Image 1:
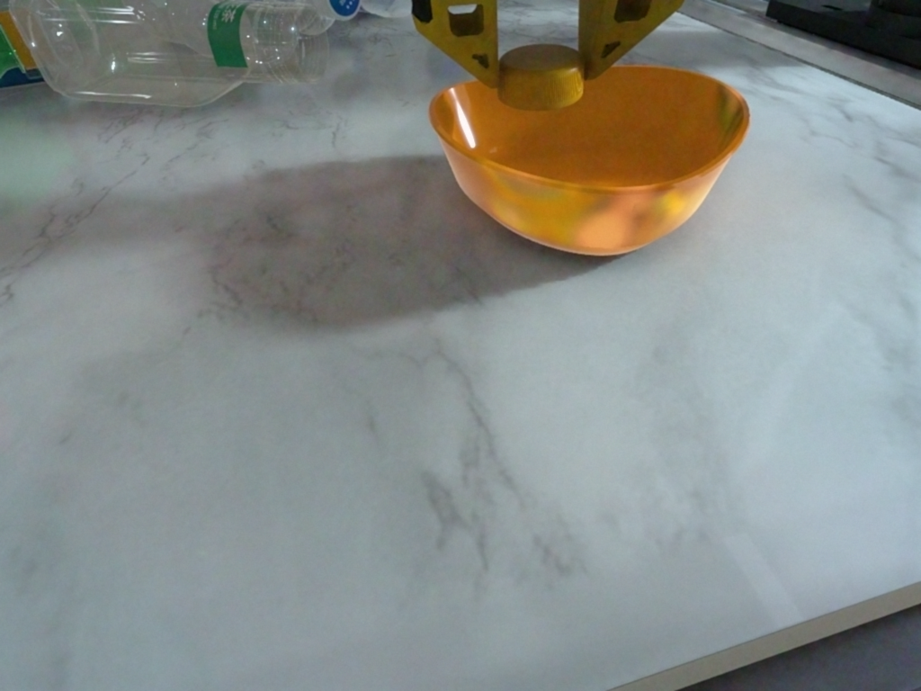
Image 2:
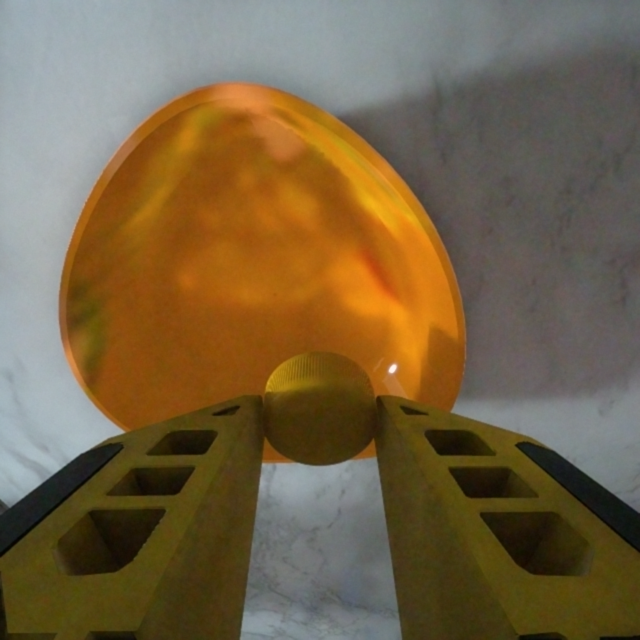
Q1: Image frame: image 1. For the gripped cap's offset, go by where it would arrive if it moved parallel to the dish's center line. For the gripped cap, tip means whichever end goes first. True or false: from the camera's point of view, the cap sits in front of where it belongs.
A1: False

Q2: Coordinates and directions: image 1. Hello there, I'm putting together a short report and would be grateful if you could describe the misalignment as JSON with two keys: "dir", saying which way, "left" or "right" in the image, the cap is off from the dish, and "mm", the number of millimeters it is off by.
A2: {"dir": "left", "mm": 15.2}

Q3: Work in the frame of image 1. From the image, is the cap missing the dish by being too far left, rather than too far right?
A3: Yes

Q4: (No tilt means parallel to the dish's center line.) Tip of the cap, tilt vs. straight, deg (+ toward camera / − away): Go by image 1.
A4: -3°
